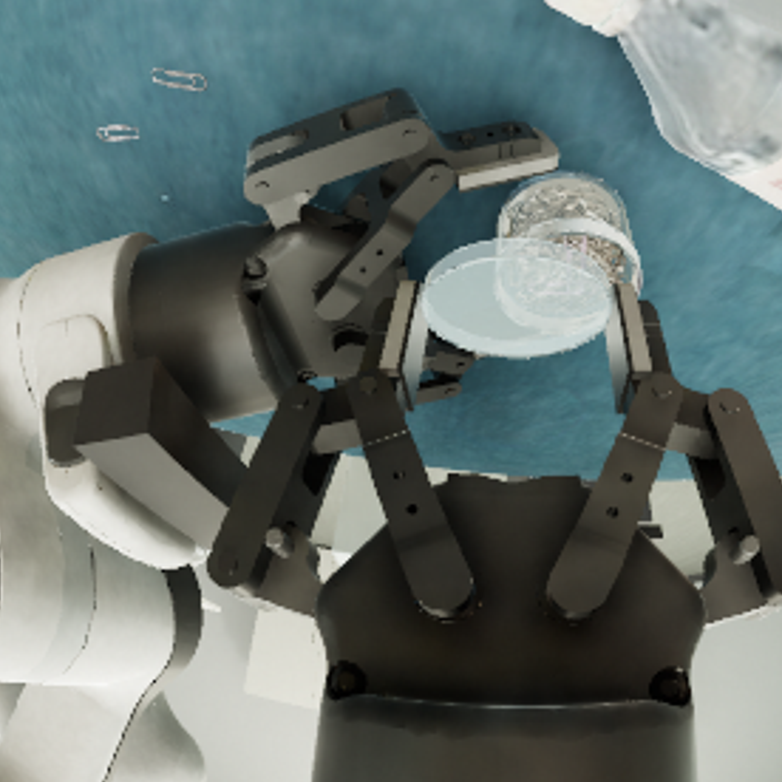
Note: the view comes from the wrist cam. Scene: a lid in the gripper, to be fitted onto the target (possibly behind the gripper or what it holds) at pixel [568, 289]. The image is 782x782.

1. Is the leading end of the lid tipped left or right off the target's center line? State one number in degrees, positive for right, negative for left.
1
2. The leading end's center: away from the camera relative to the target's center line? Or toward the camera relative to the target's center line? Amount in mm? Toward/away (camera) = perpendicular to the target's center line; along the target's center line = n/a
20 mm toward
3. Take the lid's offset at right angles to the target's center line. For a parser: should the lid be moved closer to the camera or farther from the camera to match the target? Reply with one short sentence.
It should be moved farther from the camera.
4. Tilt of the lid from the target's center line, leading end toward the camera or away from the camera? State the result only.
Toward
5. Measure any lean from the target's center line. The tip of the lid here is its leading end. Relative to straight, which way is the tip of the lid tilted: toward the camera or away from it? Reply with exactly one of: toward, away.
toward
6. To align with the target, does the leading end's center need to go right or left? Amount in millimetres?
18 mm right
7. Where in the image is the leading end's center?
[517, 297]
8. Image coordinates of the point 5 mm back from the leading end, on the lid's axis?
[516, 310]
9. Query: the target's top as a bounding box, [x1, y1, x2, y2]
[494, 231, 642, 335]
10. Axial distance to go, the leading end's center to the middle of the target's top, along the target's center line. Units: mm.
22 mm
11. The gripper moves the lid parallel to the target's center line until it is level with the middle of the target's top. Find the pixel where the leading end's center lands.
[517, 253]
